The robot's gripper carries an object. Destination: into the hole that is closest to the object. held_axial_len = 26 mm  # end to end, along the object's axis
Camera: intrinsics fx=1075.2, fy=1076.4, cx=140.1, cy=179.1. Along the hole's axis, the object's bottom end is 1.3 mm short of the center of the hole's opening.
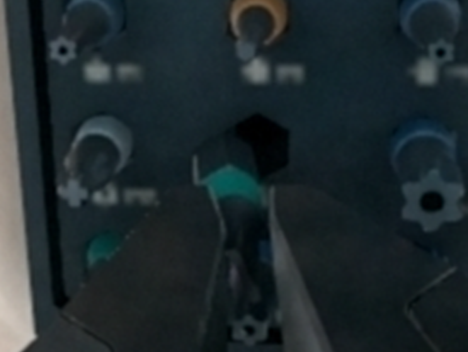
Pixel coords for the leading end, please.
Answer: [222, 159]
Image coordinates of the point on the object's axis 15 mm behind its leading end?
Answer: [234, 221]
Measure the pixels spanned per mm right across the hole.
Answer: 8.9
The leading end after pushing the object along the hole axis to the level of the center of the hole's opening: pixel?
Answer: [223, 155]
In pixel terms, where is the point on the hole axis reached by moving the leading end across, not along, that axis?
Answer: [256, 150]
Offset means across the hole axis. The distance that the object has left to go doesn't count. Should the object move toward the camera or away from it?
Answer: toward
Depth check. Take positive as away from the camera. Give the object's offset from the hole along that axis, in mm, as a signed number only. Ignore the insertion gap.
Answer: +2.0
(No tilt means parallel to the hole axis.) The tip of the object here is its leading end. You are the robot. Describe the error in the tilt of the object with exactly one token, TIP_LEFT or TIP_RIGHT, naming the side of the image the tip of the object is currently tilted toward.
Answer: TIP_LEFT
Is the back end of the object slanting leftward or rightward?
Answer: It slants rightward.
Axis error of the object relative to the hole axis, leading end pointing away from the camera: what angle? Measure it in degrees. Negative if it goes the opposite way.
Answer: -1
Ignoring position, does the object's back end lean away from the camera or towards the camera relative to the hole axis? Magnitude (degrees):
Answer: 1 degree away
